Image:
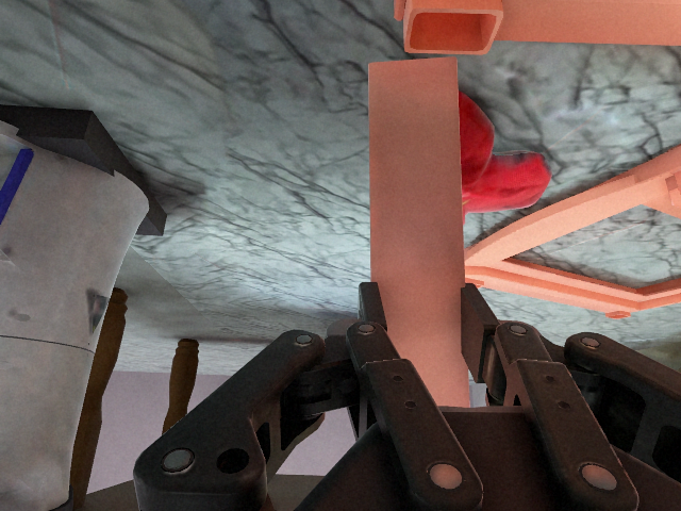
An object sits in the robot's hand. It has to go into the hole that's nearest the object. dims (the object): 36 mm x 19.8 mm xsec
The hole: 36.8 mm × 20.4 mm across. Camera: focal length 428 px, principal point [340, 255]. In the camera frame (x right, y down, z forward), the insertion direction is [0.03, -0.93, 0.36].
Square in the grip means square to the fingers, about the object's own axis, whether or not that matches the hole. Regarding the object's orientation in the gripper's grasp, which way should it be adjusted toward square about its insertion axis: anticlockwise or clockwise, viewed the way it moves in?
Clockwise

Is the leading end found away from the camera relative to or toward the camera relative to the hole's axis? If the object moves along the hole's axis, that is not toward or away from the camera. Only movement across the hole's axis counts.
toward

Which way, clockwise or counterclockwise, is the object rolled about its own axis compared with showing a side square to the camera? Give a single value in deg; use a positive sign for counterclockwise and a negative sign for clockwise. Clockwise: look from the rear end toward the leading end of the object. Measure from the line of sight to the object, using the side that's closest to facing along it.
-3

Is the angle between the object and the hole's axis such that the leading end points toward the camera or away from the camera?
toward

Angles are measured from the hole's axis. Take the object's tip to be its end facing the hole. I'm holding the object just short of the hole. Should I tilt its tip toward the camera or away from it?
Away from the camera.

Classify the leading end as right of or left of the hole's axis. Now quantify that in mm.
left, 18.2 mm

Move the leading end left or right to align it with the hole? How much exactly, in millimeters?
right, 18.2 mm

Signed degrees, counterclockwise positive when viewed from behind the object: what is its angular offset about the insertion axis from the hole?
+7

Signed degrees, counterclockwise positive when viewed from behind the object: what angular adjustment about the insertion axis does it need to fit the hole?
-7

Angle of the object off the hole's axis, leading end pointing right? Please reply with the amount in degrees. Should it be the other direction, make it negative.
1
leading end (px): [411, 72]
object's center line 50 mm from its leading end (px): [413, 186]
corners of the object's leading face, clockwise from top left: [367, 62], [457, 56], [451, 81], [370, 87]
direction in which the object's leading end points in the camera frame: [0.00, -0.99, 0.12]
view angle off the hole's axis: 42°
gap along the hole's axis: 25.9 mm
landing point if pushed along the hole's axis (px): [409, 28]
